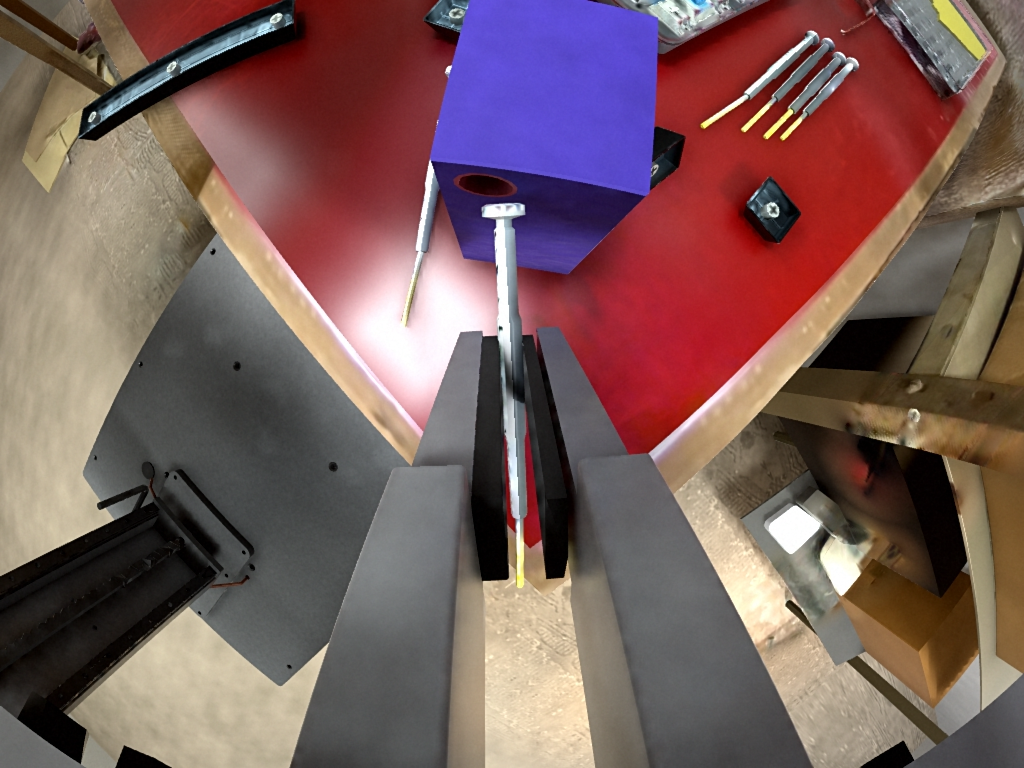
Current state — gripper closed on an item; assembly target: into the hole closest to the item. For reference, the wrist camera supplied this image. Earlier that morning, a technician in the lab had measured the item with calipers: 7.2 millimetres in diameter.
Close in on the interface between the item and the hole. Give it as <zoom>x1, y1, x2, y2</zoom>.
<zoom>390, 80, 690, 380</zoom>
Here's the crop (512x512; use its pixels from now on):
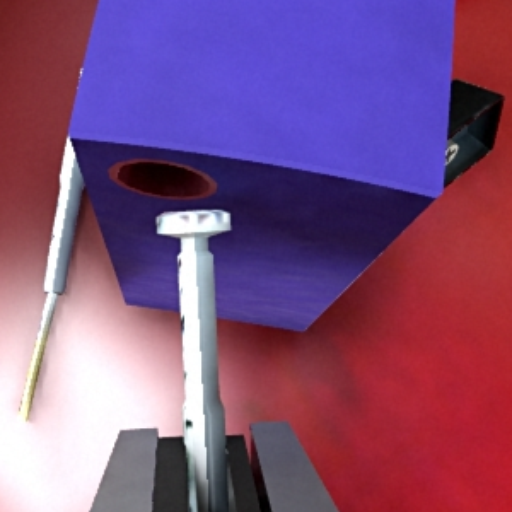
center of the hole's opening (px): (162, 180)
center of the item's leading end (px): (192, 210)
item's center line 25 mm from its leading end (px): (204, 455)
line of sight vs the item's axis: 90 degrees
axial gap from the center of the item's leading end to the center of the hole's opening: 2.7 mm
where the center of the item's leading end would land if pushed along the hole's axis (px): (197, 185)
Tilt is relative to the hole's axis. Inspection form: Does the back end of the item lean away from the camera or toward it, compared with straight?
The back end leans 18° away from the camera.
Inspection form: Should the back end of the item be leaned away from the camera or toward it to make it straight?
The back end should be leaned 18° toward the camera.
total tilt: 22 degrees
